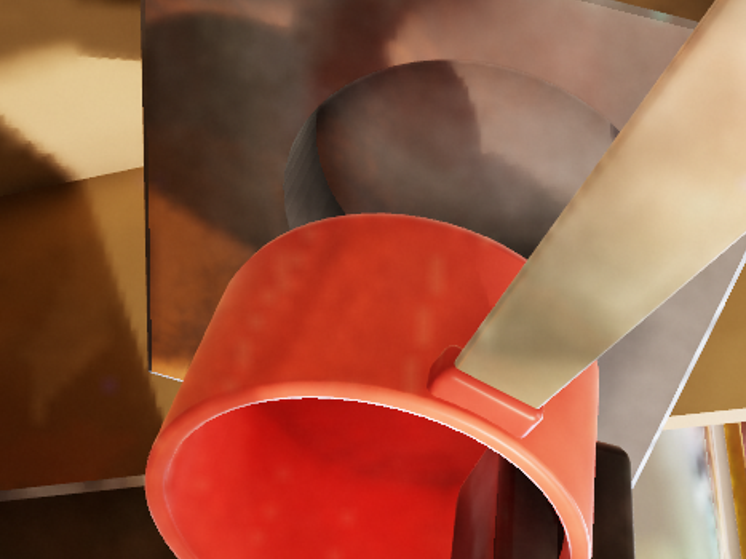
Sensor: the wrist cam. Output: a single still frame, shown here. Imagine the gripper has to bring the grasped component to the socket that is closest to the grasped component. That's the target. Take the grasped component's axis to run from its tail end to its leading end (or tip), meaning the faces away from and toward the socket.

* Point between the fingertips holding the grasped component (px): (540, 465)
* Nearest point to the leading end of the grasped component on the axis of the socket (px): (435, 334)
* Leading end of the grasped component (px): (408, 349)
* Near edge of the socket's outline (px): (519, 70)
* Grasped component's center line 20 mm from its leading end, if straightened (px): (370, 463)
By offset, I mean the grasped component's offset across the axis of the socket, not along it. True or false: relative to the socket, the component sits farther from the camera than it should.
True
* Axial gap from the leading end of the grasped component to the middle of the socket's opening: 22.6 mm
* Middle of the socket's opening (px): (468, 228)
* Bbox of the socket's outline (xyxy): [283, 59, 665, 363]
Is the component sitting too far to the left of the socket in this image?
Yes
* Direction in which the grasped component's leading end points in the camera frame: [0.17, -0.66, 0.73]
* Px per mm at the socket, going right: 6.7
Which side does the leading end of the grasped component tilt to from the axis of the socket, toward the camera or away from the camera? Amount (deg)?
Away, 1°
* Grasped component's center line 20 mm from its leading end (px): (379, 465)
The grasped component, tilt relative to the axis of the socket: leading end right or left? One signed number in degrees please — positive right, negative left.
-3
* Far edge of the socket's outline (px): (427, 352)
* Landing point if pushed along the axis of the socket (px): (442, 244)
